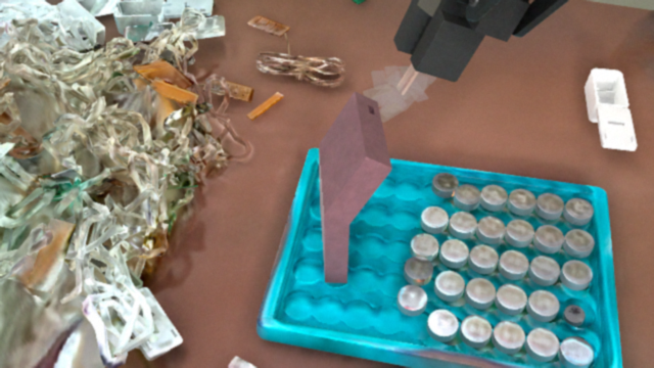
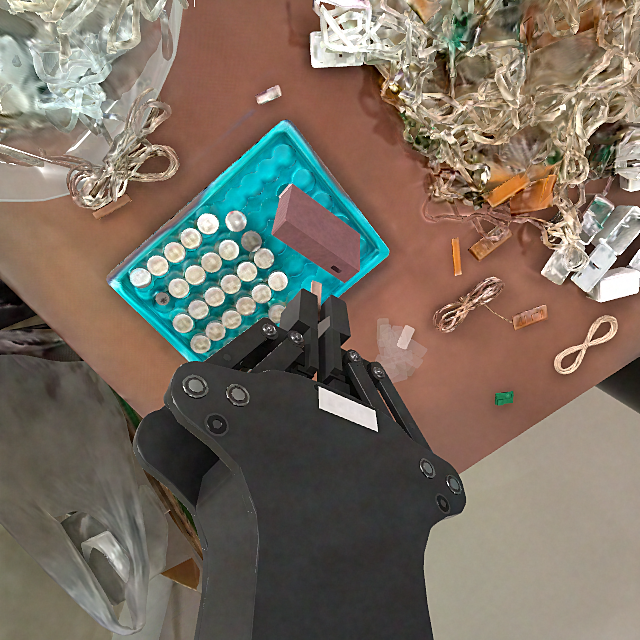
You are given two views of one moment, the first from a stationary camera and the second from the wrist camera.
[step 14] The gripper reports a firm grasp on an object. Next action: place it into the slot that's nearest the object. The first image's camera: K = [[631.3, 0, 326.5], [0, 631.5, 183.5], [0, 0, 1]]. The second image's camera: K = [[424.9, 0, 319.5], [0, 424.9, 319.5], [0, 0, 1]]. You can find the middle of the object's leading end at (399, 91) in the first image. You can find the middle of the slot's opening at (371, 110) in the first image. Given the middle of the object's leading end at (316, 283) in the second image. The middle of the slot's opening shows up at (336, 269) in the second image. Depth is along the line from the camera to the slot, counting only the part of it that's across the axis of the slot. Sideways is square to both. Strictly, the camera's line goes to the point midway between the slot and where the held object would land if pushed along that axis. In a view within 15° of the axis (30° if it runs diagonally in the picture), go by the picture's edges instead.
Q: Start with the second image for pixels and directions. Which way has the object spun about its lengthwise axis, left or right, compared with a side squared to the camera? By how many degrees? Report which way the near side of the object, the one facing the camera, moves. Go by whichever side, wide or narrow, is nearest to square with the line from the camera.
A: Unclear from this view: somewhere between 9° left and 24° right. A closer look or another angle would help.
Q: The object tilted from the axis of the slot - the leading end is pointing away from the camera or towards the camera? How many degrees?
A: away, 2°
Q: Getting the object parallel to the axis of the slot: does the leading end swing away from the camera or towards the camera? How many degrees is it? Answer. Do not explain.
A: towards, 2°
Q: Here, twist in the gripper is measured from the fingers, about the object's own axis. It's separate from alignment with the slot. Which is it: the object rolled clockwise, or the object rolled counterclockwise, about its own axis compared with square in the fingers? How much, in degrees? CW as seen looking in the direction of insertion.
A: Hard to tell from this view: somewhere between 1° clockwise and 32° counterclockwise. A closer look or another angle would help.
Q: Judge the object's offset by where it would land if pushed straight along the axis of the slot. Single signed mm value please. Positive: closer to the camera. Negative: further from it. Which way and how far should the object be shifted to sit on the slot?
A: -5.1
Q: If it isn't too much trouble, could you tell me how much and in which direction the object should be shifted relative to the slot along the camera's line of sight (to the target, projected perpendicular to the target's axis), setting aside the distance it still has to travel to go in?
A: 5.1 mm away from the camera
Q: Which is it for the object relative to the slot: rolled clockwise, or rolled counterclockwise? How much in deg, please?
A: Can't tell exactly from this view: somewhere between 9° counterclockwise and 41° counterclockwise. I'd look again from closer, or from another side.
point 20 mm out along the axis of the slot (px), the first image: (402, 66)
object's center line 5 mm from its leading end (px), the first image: (407, 79)
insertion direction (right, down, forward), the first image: [-0.49, 0.69, 0.53]
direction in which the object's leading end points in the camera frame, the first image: [-0.45, 0.71, 0.54]
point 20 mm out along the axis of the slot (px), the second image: (334, 301)
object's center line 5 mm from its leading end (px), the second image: (316, 291)
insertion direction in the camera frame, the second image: [0.07, -0.74, 0.67]
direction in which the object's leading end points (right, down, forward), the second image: [0.04, -0.72, 0.70]
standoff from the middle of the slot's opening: 15.2 mm
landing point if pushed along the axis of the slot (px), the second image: (319, 259)
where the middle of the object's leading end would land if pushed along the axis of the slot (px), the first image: (375, 125)
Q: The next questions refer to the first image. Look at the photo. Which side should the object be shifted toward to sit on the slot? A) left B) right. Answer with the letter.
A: A
